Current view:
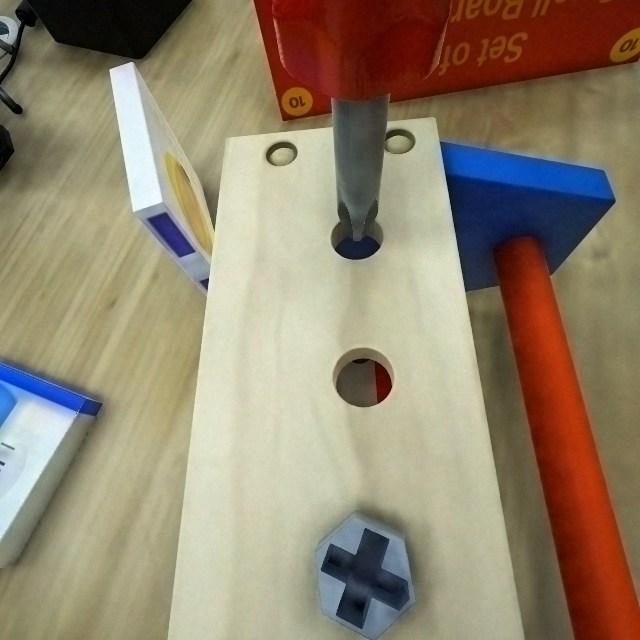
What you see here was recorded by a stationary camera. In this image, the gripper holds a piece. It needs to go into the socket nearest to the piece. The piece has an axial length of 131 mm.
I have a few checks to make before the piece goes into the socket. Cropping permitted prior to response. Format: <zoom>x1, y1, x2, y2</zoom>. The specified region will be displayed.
<zoom>280, 150, 430, 300</zoom>
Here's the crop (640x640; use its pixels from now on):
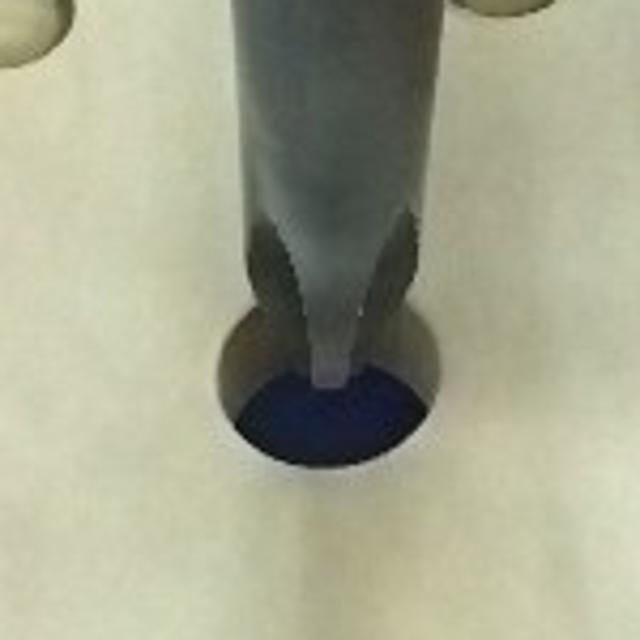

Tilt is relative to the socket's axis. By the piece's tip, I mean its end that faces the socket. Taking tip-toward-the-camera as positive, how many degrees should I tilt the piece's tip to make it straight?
2 degrees

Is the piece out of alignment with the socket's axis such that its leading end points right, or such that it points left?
left

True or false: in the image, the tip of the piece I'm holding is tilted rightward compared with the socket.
False

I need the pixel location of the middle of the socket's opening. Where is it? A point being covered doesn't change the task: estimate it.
(327, 370)

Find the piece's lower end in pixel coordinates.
(328, 364)

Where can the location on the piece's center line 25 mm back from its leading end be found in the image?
(335, 94)

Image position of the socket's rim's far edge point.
(323, 280)

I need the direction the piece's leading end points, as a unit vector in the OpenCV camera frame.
[0.08, 0.36, 0.93]

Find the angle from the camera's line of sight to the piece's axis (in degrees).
33°

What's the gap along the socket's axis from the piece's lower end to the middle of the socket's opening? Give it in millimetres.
1 mm

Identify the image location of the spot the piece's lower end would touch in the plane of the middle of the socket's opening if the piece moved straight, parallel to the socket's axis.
(329, 374)

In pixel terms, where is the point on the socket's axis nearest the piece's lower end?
(327, 361)

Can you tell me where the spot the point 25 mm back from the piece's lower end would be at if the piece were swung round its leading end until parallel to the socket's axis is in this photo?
(314, 84)
